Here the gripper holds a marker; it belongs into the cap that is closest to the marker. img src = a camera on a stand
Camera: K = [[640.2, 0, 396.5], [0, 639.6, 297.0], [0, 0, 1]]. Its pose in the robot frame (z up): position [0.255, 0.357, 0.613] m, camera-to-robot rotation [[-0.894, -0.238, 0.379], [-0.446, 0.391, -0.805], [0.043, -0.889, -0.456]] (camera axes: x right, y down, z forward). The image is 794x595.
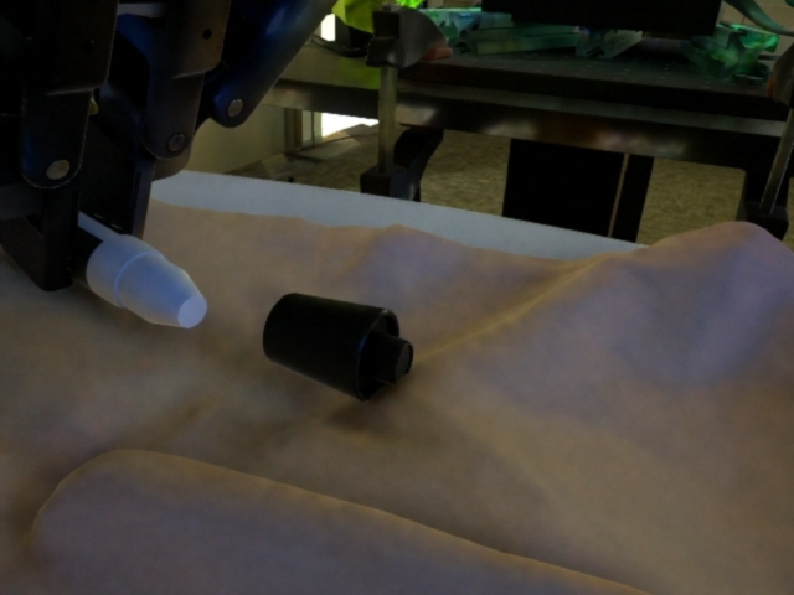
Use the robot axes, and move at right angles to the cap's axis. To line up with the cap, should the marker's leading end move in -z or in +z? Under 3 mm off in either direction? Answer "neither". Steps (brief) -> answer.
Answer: Move down in the image ≈ -2.5 mm, along [-0.01, 0.59, -0.81]
Move away from the camera ≈ 1.7 mm, along [-0.01, -0.81, -0.59]
z: -2.5 × -0.81 + 1.7 × -0.59 = 1.0 mm
=> neither

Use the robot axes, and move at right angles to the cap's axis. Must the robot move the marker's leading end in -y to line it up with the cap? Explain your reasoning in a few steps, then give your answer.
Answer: Move down in the image ≈ -2.5 mm, along [-0.01, 0.59, -0.81]
Move away from the camera ≈ 1.7 mm, along [-0.01, -0.81, -0.59]
y: -2.5 × 0.59 + 1.7 × -0.81 = -2.9 mm
=> Yes

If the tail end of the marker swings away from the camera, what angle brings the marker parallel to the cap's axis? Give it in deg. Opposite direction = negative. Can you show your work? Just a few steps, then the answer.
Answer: Leading end at (192, 311)
30 mm back along its center line: (115, 264)
If it were straight, that would be at (98, 282)
The difference has a component of 8.0 px away from the camera
At about 3.22 px/mm, that's 8.0 / 3.22 = 2.5 mm
Its tail end leans asin(2.5 / 30) = 5° that way, so its leading end points towards the camera
=> -5

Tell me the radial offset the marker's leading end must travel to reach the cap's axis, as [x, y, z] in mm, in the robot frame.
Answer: [0.0, -2.8, 1.1]

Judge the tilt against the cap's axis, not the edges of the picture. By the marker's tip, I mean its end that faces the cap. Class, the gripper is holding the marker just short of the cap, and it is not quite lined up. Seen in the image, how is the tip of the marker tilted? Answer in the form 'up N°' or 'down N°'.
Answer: down 11°

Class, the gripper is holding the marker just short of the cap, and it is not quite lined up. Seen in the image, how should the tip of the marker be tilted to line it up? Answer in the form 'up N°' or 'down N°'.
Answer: up 11°

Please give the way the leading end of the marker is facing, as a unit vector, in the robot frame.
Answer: [-0.98, 0.18, -0.09]

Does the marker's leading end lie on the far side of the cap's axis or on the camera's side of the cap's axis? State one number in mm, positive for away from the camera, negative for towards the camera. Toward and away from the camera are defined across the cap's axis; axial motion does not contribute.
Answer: -1.7

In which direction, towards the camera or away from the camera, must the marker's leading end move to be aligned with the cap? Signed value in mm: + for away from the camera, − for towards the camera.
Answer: 1.7

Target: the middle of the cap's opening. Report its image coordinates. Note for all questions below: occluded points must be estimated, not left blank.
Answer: (284, 327)

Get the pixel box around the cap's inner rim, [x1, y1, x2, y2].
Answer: [263, 295, 303, 360]

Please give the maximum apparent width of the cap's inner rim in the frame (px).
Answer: 68

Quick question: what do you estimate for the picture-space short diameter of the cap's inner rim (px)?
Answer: 36

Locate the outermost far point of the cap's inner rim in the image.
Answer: (300, 333)

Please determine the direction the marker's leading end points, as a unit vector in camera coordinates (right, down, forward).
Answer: [0.79, 0.38, -0.47]

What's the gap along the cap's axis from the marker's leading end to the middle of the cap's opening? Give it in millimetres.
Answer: 23.2 mm

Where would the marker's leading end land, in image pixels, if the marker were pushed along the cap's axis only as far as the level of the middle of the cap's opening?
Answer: (277, 337)

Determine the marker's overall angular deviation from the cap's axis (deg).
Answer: 12
